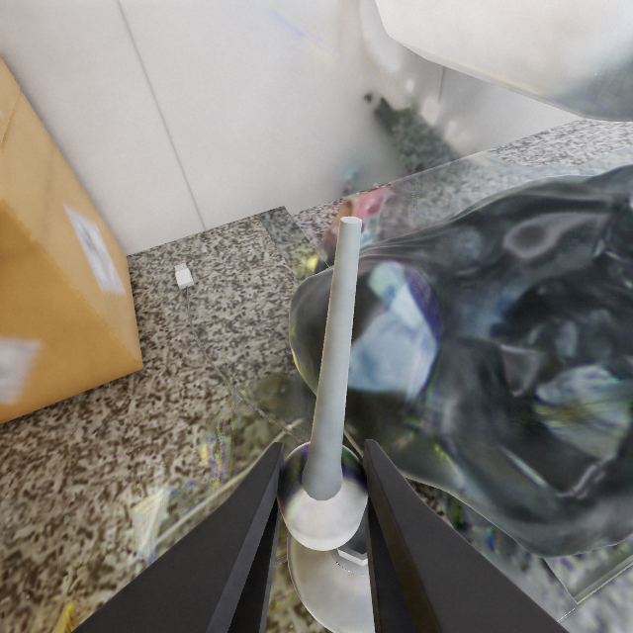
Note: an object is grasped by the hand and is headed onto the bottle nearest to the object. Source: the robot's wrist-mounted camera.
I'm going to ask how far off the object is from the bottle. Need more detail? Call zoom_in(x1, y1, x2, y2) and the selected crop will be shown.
zoom_in(190, 423, 400, 633)
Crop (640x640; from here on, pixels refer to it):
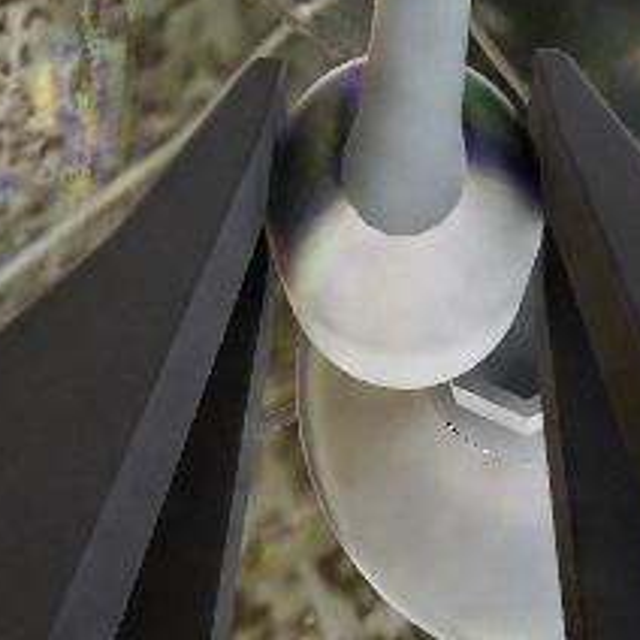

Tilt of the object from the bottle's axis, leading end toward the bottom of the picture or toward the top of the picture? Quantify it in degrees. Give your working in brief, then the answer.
Leading end at (404, 242)
50 mm back along its center line: (403, 43)
If it were straight, that would be at (352, 53)
The difference has a component of 9.4 px toward the top of the picture
At about 14.76 px/mm, that's 9.4 / 14.76 = 0.6 mm
Its upper end leans asin(0.6 / 50) = 1° that way, so its leading end points toward the bottom of the picture
So: 1 deg down

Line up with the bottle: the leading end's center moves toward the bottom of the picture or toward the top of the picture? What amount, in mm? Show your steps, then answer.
Leading end at (404, 242), bottle at (519, 300)
Gap along the axis ≈ 4.9 mm
Pushed straight on, it lands at (407, 253)
Its miss has a component of 48.4 px toward the top of the picture
Scale that way ≈ 10.87 px/mm
Offset = 48.4 / 10.87 = 4.5 mm
So: 4.5 mm down

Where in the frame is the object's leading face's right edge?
(528, 241)

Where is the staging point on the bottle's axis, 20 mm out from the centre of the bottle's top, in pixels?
(521, 252)
